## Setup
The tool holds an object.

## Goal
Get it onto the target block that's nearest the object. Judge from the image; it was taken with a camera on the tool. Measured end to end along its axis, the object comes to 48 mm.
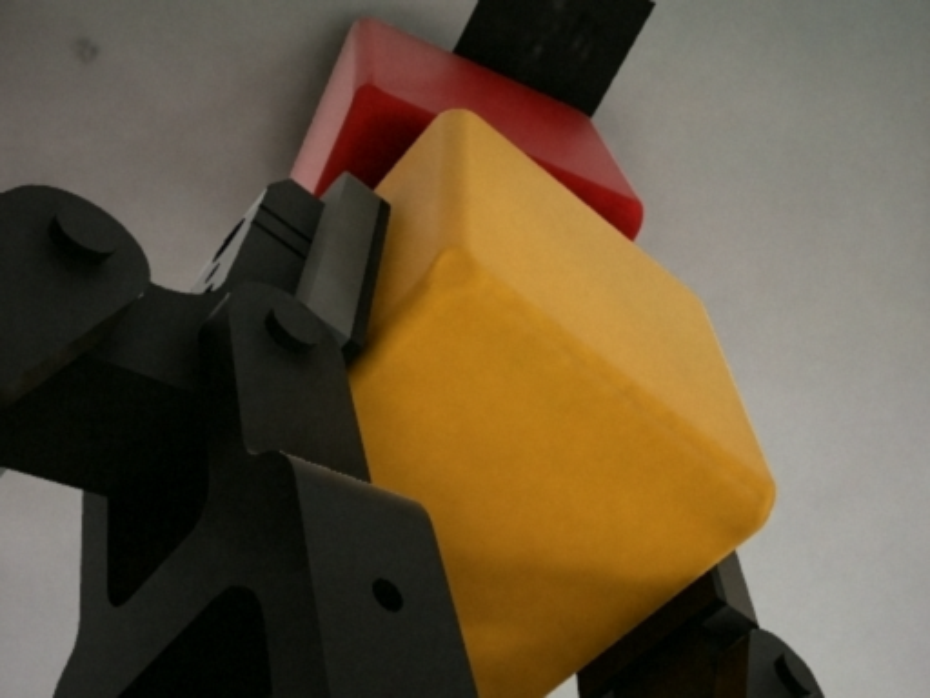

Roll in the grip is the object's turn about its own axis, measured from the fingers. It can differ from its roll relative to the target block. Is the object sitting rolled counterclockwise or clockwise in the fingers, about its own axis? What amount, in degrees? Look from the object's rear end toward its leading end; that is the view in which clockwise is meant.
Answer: Clockwise, 0.1 deg
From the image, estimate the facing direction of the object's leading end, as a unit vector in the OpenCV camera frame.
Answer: [0.00, -0.52, 0.85]
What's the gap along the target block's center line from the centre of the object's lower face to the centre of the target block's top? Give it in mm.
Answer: 9 mm
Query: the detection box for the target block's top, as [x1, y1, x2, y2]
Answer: [246, 89, 653, 450]
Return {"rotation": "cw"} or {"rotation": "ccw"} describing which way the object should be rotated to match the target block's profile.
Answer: {"rotation": "ccw"}
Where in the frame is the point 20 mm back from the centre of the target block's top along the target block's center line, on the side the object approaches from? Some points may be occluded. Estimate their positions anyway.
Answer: [457, 355]
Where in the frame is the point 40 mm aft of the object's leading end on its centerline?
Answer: [479, 489]
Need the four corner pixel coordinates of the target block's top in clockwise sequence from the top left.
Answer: [362, 89], [653, 214], [514, 450], [246, 359]
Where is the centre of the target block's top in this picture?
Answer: [446, 288]
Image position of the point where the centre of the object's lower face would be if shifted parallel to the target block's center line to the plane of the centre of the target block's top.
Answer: [468, 287]
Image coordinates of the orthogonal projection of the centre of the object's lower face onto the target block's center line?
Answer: [451, 317]
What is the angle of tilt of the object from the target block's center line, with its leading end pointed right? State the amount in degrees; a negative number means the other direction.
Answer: 5.4
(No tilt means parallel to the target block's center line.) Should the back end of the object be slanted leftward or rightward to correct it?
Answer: It should be slanted rightward.
